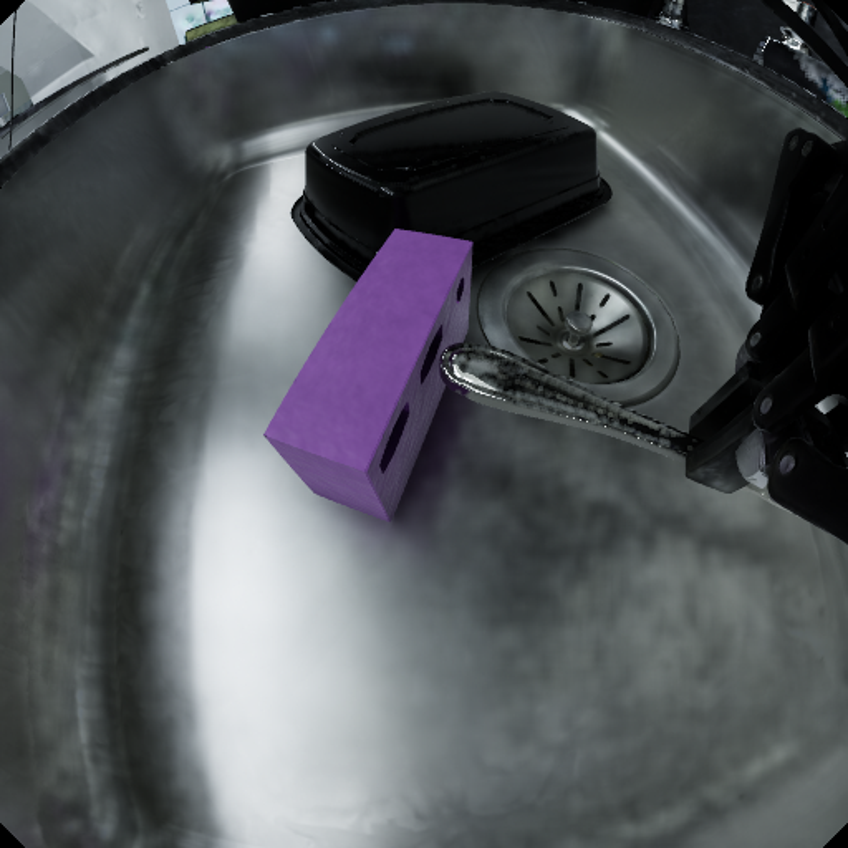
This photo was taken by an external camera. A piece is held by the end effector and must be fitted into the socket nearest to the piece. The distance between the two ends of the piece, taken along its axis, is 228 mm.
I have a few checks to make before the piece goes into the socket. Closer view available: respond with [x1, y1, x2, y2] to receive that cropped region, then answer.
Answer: [340, 240, 630, 530]
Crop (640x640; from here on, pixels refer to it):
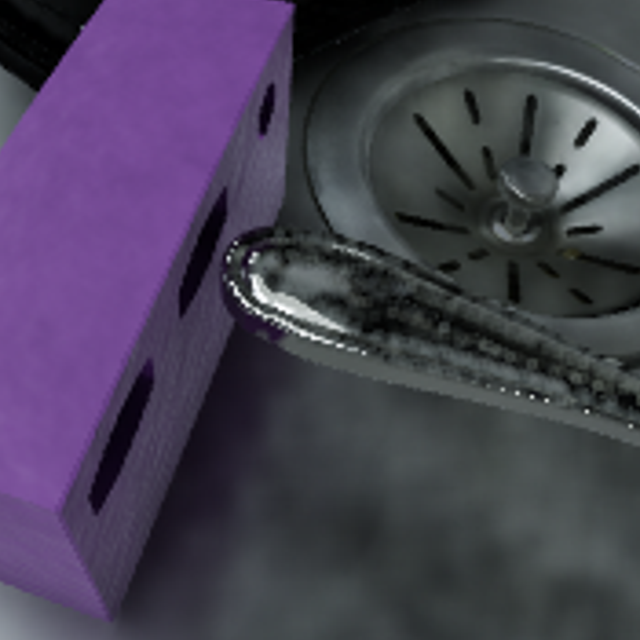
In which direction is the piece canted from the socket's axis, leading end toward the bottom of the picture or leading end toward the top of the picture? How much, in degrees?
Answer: up, 3°
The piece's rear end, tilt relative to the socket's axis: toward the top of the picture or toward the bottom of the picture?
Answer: down
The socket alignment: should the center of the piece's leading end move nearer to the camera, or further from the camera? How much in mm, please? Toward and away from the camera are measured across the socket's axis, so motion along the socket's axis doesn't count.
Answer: Unclear from this view: probably between 5.0 mm nearer and 6.0 mm further. I'd look again from closer, or from another side.
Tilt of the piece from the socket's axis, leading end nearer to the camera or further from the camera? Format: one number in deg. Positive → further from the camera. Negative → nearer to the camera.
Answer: 1
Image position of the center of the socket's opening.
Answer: [204, 250]
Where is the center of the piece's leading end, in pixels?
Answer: [223, 262]
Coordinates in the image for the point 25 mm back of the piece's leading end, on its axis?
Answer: [379, 314]
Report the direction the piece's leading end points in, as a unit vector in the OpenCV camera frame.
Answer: [-0.92, -0.33, 0.21]
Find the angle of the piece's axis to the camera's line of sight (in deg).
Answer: 77°
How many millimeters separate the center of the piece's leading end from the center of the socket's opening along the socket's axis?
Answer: 3.4 mm
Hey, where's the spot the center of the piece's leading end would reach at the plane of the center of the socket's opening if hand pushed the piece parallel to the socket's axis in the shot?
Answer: [203, 256]
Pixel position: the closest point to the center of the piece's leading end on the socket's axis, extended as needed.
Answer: [225, 255]
